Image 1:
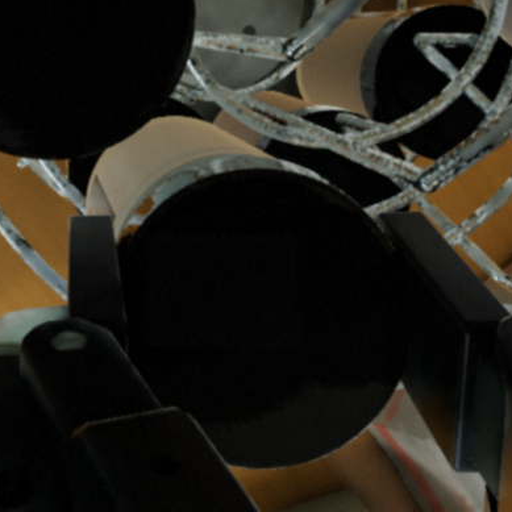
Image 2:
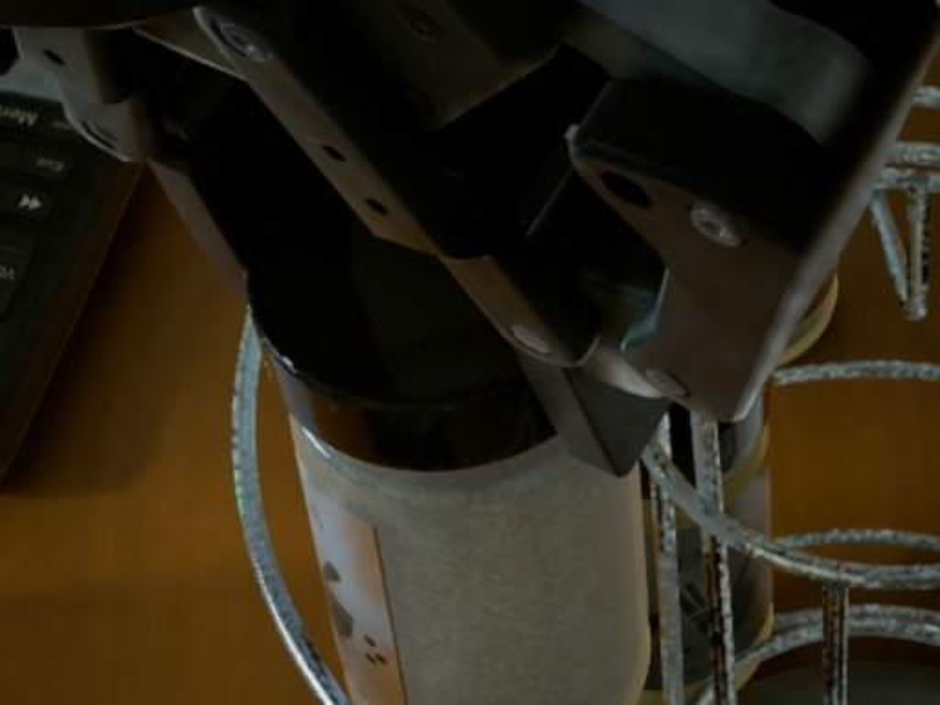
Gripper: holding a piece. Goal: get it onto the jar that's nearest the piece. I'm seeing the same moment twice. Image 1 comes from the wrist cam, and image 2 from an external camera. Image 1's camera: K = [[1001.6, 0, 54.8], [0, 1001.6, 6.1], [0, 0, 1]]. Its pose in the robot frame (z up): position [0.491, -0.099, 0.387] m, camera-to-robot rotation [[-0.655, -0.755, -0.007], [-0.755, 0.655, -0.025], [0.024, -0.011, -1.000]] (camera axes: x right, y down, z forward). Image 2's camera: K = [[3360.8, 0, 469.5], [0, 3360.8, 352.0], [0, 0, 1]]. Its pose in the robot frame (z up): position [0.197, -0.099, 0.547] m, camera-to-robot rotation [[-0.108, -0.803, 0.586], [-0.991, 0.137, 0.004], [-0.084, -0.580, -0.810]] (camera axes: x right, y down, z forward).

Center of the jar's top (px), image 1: [234, 279]
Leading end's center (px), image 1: [247, 295]
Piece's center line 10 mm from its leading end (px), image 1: [257, 315]
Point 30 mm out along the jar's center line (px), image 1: [278, 336]
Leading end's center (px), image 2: [449, 316]
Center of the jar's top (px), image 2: [455, 353]
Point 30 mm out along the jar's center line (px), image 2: [432, 200]
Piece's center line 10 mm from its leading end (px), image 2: [437, 265]
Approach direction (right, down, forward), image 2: [0.08, 0.58, 0.81]
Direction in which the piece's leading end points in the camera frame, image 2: [0.14, 0.59, 0.79]
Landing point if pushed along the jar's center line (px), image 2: [455, 356]
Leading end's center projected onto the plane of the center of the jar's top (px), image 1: [236, 282]
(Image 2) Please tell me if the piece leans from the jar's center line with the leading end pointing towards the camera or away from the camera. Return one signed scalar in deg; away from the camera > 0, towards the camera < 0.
-1.7
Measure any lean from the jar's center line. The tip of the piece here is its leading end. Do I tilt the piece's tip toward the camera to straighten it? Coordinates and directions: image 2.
No.
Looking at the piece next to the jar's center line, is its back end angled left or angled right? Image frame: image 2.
Left
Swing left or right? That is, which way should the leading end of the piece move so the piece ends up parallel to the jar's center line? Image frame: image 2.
Left
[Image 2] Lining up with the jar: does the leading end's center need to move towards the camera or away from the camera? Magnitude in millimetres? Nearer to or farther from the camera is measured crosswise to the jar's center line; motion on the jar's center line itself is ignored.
Away, 1 mm
